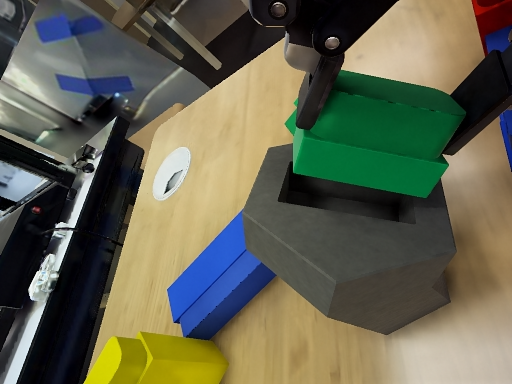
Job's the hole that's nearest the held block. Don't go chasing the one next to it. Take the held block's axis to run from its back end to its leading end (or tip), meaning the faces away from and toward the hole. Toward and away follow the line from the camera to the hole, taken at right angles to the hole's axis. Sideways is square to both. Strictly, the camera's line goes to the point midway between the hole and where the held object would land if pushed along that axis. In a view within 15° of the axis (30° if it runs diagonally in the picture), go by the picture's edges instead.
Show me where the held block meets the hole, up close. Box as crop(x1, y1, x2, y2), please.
crop(160, 0, 460, 300)
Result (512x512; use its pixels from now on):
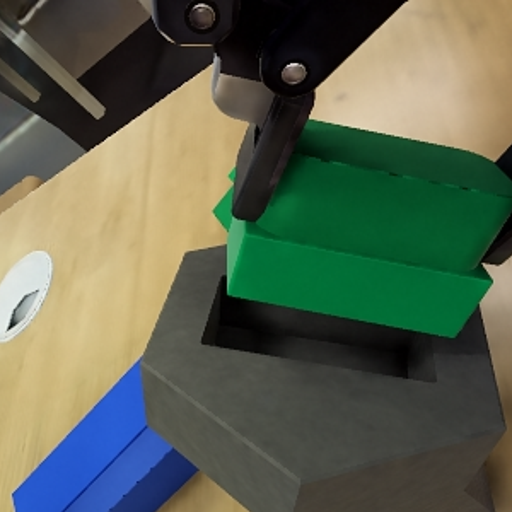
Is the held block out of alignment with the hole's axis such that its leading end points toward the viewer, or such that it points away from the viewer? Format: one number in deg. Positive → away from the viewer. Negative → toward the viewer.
-7
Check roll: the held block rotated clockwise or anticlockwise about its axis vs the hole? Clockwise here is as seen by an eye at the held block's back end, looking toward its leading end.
anticlockwise
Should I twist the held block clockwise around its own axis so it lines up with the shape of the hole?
yes
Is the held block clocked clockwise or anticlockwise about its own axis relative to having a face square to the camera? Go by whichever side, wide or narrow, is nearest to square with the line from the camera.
anticlockwise
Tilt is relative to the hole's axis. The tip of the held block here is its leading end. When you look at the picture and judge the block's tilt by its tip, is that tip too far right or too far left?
The tip is too far left.
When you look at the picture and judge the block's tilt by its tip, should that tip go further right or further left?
The tip should go further right.
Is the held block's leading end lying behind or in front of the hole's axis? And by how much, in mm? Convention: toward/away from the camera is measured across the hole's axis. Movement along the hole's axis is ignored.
3.0 mm behind
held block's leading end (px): [333, 284]
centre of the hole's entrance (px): [316, 323]
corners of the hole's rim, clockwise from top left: [221, 274], [427, 303], [437, 383], [199, 344]
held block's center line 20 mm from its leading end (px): [360, 223]
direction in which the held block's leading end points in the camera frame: [-0.16, 0.75, 0.64]
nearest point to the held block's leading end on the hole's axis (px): [324, 289]
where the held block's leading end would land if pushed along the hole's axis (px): [325, 318]
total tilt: 12°
